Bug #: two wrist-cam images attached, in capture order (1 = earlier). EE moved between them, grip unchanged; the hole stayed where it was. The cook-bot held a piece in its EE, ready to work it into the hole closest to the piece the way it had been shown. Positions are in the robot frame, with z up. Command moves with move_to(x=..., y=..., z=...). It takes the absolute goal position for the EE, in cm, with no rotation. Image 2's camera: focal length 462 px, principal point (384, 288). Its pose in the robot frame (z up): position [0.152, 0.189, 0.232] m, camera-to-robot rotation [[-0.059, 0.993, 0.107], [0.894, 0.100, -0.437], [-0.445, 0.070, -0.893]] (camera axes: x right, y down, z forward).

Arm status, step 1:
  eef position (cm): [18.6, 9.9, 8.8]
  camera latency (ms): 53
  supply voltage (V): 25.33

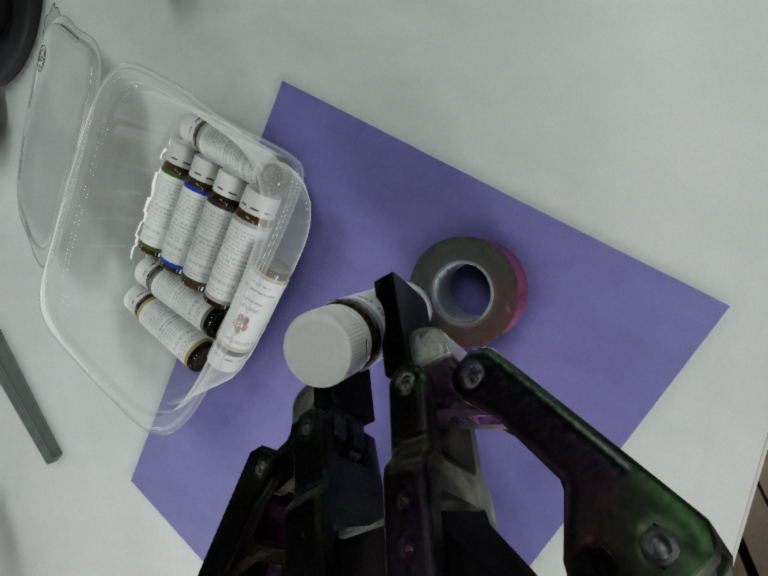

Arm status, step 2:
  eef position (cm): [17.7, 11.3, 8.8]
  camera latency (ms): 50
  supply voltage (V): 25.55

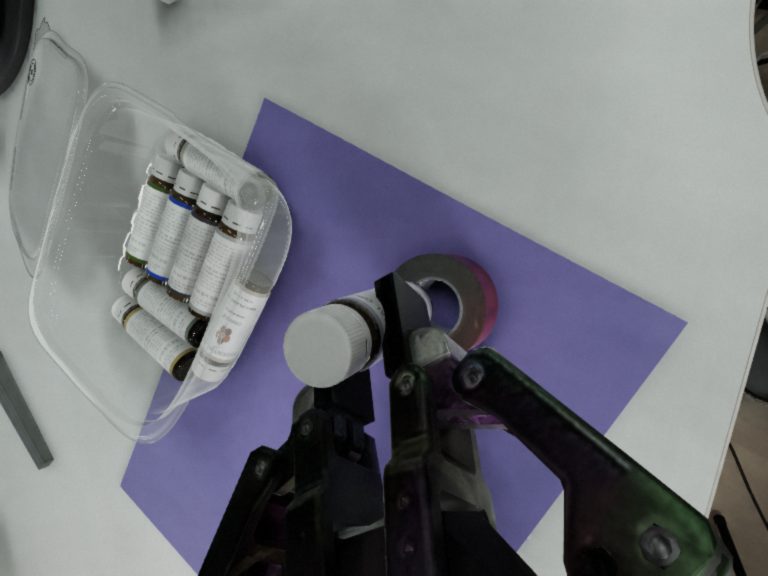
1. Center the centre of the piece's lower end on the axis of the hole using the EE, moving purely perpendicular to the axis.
move_to(x=18.0, y=11.4, z=8.8)
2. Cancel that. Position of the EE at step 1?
[18.6, 9.9, 8.8]
